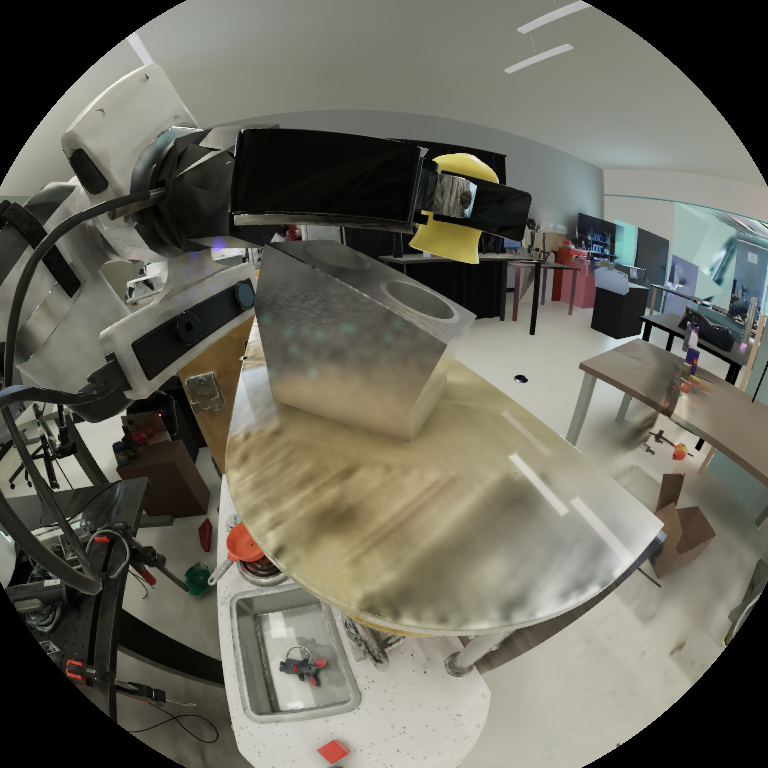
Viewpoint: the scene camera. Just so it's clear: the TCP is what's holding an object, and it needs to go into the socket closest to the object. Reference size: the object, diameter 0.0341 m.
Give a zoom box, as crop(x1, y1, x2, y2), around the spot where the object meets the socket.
crop(310, 120, 540, 350)
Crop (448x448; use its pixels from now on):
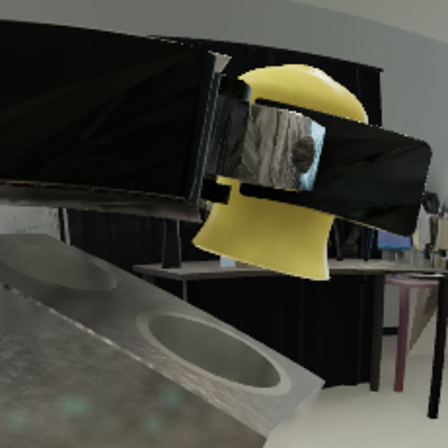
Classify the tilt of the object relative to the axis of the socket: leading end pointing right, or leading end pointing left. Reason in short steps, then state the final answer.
Leading end at [260, 260]
30 mm back along its center line: [289, 143]
If it were straight, that would be at [311, 150]
The difference has a component of 23.1 px left
At about 4.36 px/mm, that's 23.1 / 4.36 = 5.3 mm
Its tail end leans asin(5.3 / 30) = 10° that way, so its leading end points right
Answer: right
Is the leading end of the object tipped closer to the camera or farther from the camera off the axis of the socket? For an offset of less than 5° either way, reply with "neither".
neither
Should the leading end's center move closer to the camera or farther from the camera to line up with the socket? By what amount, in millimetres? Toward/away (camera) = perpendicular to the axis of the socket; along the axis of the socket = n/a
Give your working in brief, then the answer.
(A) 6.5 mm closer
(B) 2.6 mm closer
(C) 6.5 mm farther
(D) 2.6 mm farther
Leading end at [260, 260], socket at [215, 348]
Gap along the axis ≈ 23.8 mm
Pushed straight in, it lands at [221, 343]
Its miss has a component of 7.5 px farther from the camera
Scale that way ≈ 1.16 px/mm
Offset = 7.5 / 1.16 = 6.5 mm
Answer: A
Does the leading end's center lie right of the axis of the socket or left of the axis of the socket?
right
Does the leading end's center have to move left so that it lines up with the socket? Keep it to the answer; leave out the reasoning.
yes
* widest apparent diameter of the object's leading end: 143 px
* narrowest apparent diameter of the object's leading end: 12 px
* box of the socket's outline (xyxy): [147, 315, 280, 387]
